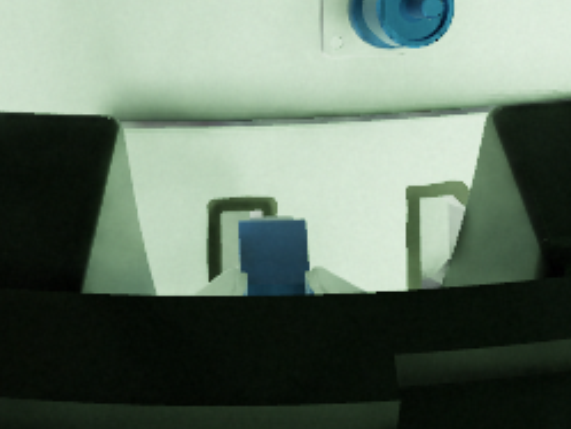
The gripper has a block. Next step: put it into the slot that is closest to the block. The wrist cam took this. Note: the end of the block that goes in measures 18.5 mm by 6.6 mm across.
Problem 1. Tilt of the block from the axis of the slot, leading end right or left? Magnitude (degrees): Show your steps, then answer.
Leading end at (272, 273)
10 mm back along its center line: (274, 289)
If it were straight, that would be at (289, 288)
The difference has a component of 14.7 px left
At about 6.84 px/mm, that's 14.7 / 6.84 = 2.1 mm
Its tail end leans asin(2.1 / 10) = 12° that way, so its leading end points right
So: 12 degrees right

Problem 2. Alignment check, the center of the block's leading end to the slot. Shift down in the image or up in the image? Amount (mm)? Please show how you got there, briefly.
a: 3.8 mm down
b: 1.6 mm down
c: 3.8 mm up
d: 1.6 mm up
Leading end at (272, 273), slot at (243, 264)
Gap along the axis ≈ 24.1 mm
Pushed straight in, it lands at (239, 243)
Its miss has a component of 20.8 px up in the image
Scale that way ≈ 5.46 px/mm
Offset = 20.8 / 5.46 = 3.8 mm
So: a

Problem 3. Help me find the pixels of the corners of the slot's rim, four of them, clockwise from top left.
(220, 211), (263, 210), (265, 315), (222, 317)

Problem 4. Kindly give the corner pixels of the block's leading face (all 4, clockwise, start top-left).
(249, 217), (293, 216), (296, 329), (252, 330)

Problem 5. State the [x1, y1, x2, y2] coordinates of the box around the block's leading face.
[249, 216, 296, 330]

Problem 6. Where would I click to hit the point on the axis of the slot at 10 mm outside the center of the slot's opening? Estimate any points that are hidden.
(256, 276)

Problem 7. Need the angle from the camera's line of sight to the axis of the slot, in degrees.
18

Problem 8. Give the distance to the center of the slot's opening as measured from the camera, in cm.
20.8 cm

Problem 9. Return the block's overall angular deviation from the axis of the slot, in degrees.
12
